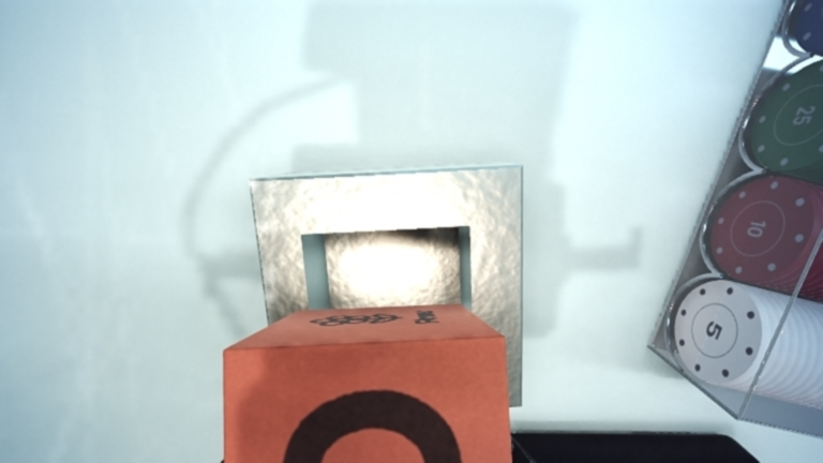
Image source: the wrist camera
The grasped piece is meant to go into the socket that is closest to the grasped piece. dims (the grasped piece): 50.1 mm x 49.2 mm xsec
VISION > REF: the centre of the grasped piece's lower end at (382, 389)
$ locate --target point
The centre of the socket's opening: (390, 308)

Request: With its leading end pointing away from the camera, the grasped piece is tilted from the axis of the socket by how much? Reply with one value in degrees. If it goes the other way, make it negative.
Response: +15
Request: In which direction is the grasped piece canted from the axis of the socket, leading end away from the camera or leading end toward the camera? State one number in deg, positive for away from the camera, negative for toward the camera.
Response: +15
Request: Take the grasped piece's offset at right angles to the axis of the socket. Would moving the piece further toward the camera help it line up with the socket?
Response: Yes
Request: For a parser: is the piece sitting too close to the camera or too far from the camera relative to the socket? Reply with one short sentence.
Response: It is too far from the camera.
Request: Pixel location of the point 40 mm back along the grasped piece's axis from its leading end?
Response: (374, 455)
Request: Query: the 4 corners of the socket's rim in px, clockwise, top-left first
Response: (300, 234), (470, 225), (473, 377), (317, 384)
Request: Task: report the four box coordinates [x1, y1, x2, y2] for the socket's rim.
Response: [300, 225, 473, 384]
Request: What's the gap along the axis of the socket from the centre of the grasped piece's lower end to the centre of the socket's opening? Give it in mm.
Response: 11.9 mm
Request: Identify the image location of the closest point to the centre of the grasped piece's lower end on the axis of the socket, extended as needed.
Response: (388, 324)
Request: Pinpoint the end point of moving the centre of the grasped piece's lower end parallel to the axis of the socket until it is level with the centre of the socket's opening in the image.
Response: (384, 367)
